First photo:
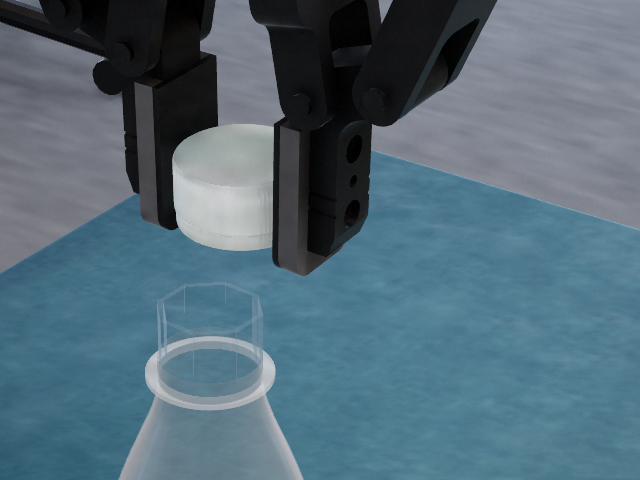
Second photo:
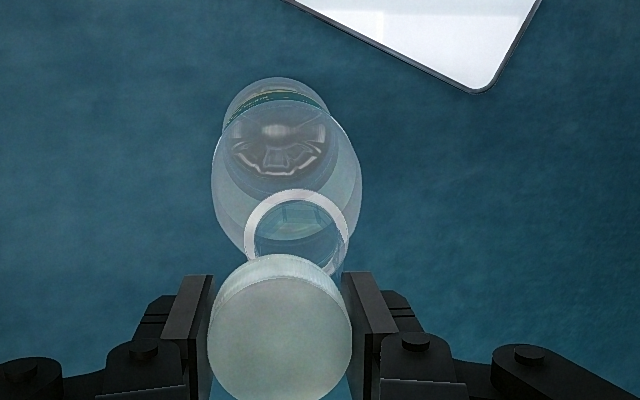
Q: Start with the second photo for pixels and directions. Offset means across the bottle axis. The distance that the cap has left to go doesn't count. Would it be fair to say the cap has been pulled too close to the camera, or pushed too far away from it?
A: pushed

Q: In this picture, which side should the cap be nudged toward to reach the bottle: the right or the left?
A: It should be nudged toward the right.

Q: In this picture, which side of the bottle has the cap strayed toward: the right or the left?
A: It has strayed toward the left.

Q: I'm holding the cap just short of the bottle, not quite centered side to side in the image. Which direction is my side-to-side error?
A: Leftward.

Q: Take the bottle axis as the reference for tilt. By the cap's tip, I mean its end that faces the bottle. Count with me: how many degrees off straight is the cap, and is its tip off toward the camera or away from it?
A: 2 degrees, away from the camera.

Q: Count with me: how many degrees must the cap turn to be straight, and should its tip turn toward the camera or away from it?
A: 2 degrees, toward the camera.

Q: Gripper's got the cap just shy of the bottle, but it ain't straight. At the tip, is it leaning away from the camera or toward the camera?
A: Away
